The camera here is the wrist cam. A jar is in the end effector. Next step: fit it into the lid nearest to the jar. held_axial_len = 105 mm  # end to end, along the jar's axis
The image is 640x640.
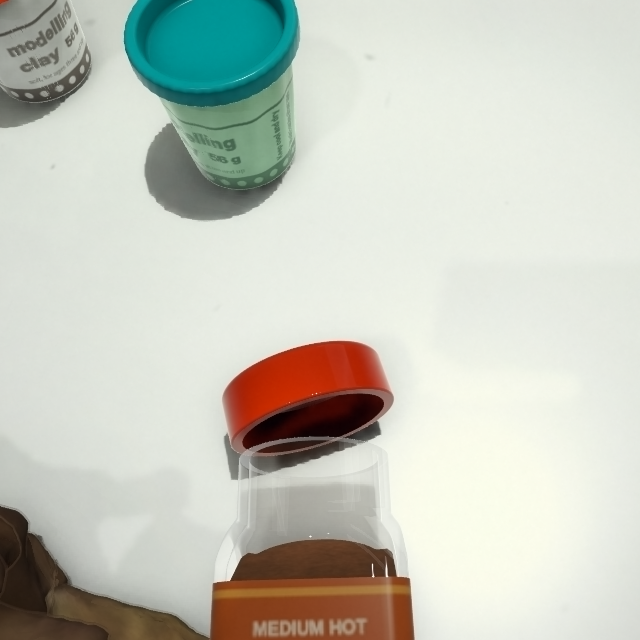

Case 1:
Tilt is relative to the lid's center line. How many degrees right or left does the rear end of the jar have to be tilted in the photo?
15° right.
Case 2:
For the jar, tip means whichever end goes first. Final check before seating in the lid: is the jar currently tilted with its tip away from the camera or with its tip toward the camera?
It is tilted with its tip 3° away from the camera.
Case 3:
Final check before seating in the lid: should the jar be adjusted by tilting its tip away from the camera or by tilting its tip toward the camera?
It should be adjusted by tilting its tip 3° toward the camera.
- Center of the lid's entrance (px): [313, 424]
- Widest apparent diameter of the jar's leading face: 149 px
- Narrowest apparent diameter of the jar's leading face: 41 px
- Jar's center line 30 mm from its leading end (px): [315, 585]
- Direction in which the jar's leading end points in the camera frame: [-0.02, -0.89, 0.46]
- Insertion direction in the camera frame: [-0.27, -0.87, 0.42]
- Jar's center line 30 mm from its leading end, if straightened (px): [348, 580]
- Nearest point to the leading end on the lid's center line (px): [323, 456]
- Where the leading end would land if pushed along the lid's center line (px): [304, 426]
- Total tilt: 15°
